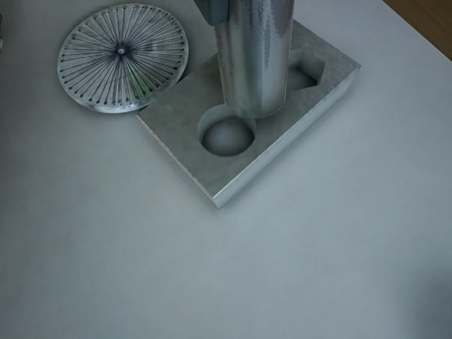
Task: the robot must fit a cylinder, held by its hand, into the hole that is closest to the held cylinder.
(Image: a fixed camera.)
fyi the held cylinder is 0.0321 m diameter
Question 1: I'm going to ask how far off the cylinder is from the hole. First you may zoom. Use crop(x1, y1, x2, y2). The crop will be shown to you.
crop(110, 0, 350, 240)
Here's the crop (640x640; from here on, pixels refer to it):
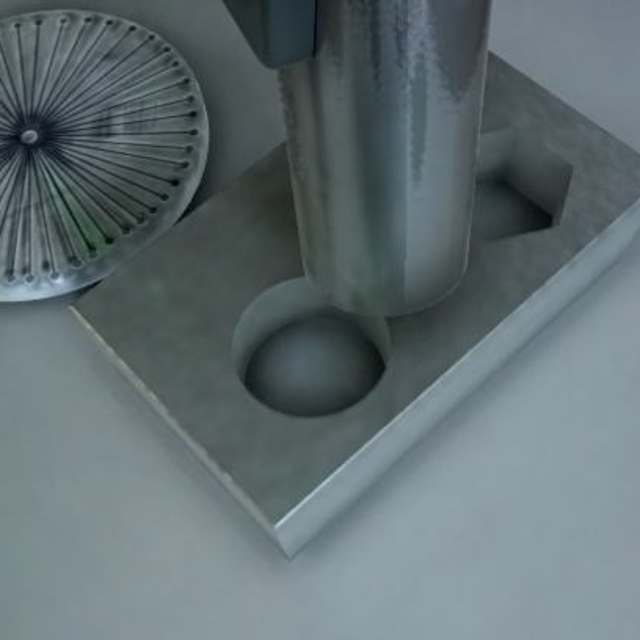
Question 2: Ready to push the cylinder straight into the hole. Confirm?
Not yet. Swing the cylinder's top 2.3° to the right and 16.1° nearer to the camera, pivoting on its leading end. Move the cylinder 15.6 mm to the left and 11.4 mm nearer to the camera. Then push it straight in.
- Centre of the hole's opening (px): (310,344)
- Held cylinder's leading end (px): (384,262)
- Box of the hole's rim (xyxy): [231, 276, 390, 417]
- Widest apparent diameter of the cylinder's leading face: 163 px
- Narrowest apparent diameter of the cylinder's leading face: 106 px
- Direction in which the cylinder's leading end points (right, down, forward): [0.11, 0.58, 0.81]
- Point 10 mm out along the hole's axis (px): (307,319)
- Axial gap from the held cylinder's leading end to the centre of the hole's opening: 11.6 mm
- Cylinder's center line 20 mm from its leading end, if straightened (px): (388,193)
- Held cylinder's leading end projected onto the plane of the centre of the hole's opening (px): (382,294)
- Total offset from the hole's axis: 19.3 mm
